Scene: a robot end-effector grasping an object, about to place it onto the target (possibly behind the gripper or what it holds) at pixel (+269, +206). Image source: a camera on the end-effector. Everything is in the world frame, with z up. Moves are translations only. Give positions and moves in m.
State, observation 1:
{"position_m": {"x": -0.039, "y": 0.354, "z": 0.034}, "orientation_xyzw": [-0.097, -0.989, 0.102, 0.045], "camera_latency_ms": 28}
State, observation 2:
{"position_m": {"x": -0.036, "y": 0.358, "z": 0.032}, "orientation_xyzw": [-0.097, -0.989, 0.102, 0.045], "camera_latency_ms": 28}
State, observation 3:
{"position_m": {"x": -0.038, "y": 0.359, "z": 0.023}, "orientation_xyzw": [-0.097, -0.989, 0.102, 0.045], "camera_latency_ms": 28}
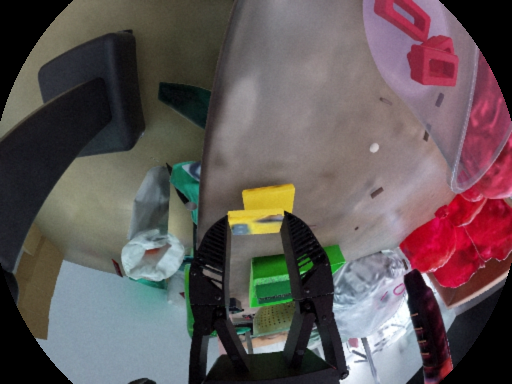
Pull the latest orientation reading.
[-0.097, -0.989, 0.102, 0.045]
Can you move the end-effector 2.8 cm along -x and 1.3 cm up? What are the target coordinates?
{"x": -0.066, "y": 0.359, "z": 0.036}
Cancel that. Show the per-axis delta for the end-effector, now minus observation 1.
{"x": 0.001, "y": 0.005, "z": -0.011}
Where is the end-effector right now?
{"x": -0.038, "y": 0.359, "z": 0.023}
